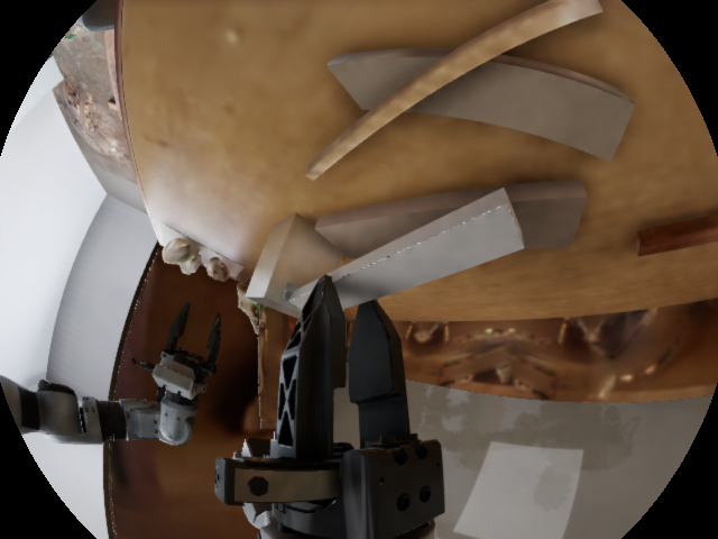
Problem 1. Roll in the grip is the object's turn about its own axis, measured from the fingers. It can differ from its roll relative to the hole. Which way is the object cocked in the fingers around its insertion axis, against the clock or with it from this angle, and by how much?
With the clock, 13.8°
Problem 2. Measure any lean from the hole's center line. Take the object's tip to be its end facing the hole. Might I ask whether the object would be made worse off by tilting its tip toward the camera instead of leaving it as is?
No
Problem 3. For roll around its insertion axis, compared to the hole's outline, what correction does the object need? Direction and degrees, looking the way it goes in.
Counterclockwise 11.3°
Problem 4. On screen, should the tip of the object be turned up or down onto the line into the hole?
up
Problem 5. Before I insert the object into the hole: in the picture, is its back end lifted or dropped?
Lifted
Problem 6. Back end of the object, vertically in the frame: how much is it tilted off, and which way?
11.2°, up
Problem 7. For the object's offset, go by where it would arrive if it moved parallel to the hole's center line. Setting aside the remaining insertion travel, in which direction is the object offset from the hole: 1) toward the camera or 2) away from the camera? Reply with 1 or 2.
2
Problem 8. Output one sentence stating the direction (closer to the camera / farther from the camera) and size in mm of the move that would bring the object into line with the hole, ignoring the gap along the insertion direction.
Move it 2 mm closer to the camera.
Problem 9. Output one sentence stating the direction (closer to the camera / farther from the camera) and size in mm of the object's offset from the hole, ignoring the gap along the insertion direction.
The object is 2 mm farther from the camera.
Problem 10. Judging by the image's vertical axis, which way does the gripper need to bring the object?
Up
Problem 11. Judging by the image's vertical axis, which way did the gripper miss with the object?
Down
